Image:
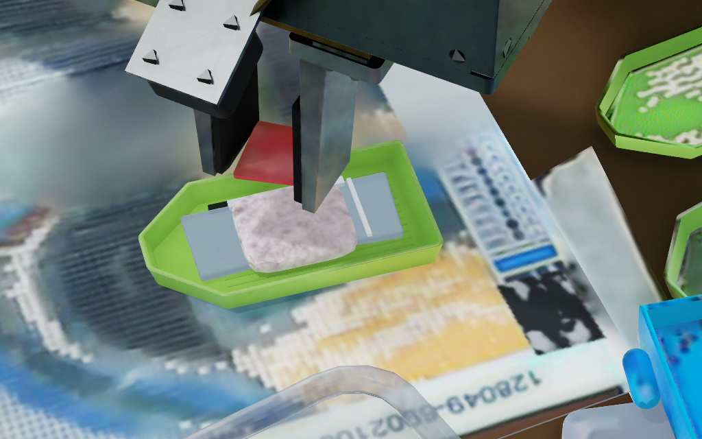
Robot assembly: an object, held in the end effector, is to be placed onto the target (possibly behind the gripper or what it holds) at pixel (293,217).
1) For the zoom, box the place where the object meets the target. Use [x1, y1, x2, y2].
[110, 20, 420, 330]
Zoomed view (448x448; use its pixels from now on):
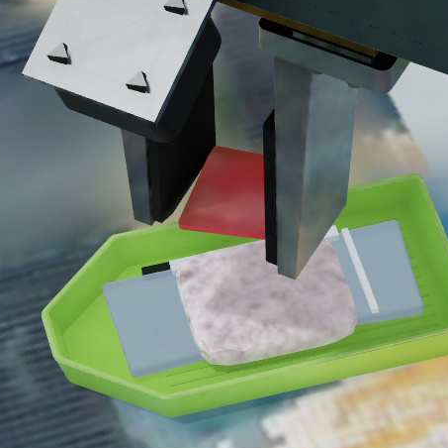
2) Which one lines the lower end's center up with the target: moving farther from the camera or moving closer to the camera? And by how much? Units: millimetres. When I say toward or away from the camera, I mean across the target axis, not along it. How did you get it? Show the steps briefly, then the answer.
Lower end at (246, 199), target at (265, 285)
Gap along the axis ≈ 34.8 mm
Pushed straight on, it lands at (253, 311)
Its miss has a component of 25.4 px closer to the camera
Scale that way ≈ 3.42 px/mm
Offset = 25.4 / 3.42 = 7.4 mm
Final answer: farther, 7.4 mm
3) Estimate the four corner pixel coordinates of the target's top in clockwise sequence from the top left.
(177, 255), (321, 225), (355, 316), (208, 348)
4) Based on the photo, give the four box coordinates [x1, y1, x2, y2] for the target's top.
[177, 225, 355, 348]
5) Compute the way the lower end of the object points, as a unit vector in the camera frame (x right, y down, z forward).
[-0.01, 0.67, 0.74]
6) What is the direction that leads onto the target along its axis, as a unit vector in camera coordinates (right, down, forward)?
[0.02, 0.67, 0.74]
